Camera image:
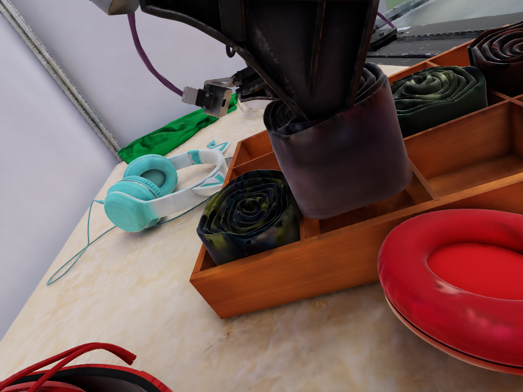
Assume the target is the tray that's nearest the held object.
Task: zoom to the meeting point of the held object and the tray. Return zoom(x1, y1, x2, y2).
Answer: zoom(200, 80, 470, 350)
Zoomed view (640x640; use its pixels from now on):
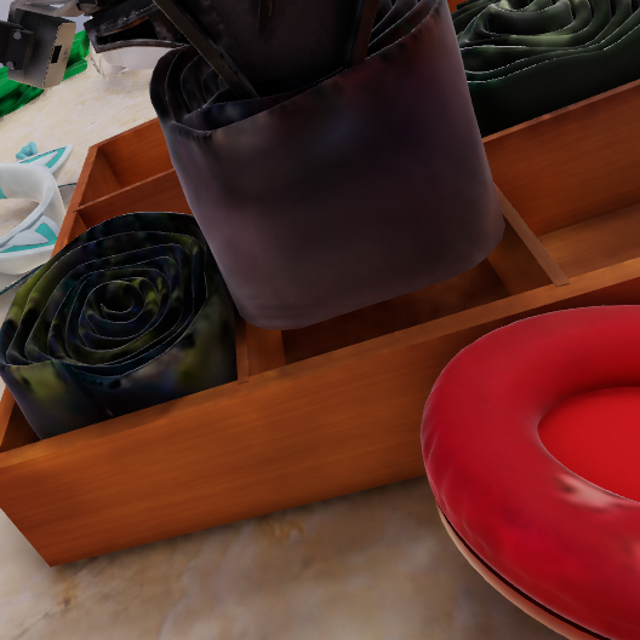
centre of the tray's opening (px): (363, 253)
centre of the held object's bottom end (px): (353, 237)
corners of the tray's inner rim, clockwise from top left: (237, 234), (458, 152), (553, 283), (248, 376)
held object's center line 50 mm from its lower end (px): (299, 100)
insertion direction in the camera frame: [0.43, 0.77, 0.46]
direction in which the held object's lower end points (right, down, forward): [0.45, 0.77, 0.45]
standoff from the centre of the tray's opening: 2 mm
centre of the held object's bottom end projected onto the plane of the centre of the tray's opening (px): (355, 242)
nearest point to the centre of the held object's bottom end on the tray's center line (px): (361, 248)
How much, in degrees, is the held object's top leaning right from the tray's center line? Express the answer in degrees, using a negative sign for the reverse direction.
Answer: -1
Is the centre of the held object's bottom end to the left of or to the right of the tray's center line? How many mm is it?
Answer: left, 1 mm
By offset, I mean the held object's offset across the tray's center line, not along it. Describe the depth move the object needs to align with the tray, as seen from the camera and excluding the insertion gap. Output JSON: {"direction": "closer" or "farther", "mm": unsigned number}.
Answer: {"direction": "closer", "mm": 8}
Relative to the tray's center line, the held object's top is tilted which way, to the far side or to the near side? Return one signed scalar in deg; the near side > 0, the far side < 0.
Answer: 0
